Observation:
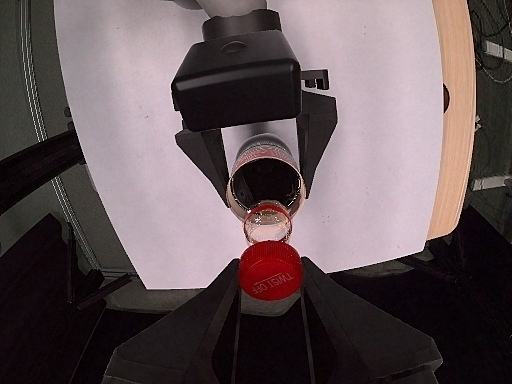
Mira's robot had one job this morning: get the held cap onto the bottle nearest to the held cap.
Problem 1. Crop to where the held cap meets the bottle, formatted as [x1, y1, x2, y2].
[220, 200, 350, 330]
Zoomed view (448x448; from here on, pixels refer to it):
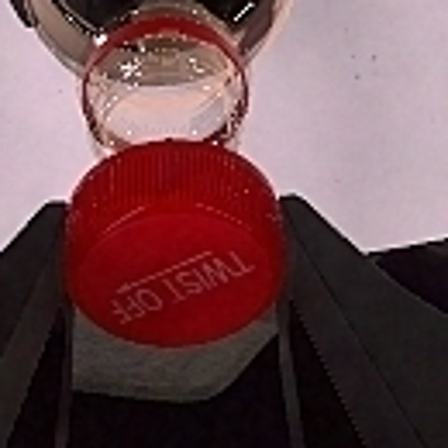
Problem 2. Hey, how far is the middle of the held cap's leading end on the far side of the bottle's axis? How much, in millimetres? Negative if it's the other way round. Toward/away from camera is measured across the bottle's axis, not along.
-4.4
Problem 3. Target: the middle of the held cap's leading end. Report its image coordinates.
(173, 220)
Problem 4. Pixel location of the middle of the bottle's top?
(166, 140)
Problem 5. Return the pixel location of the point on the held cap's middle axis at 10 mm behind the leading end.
(174, 270)
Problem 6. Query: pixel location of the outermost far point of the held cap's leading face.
(176, 290)
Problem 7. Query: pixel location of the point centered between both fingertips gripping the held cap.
(173, 232)
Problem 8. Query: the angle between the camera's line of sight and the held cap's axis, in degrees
42°
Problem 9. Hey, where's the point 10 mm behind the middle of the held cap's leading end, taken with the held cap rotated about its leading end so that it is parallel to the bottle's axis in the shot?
(175, 270)
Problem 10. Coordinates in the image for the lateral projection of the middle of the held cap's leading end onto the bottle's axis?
(171, 242)
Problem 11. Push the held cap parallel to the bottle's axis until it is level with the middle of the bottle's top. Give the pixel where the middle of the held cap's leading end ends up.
(167, 119)
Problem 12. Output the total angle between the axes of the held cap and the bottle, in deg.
1°
